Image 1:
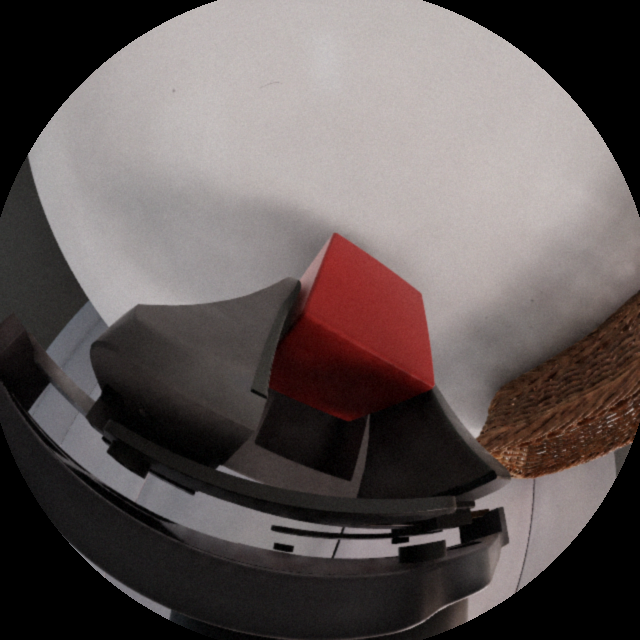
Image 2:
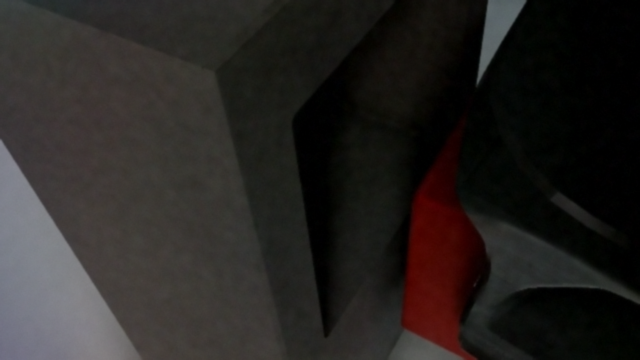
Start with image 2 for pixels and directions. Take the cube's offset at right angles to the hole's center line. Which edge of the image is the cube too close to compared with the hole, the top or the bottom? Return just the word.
bottom

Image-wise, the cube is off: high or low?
Low

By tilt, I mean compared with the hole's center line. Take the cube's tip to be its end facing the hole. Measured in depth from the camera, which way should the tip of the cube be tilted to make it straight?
Away from the camera

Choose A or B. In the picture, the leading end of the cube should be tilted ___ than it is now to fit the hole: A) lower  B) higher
A

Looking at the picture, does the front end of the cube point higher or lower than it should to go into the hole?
higher

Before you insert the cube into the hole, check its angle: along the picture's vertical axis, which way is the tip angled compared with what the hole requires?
Up

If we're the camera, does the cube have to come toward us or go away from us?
toward us
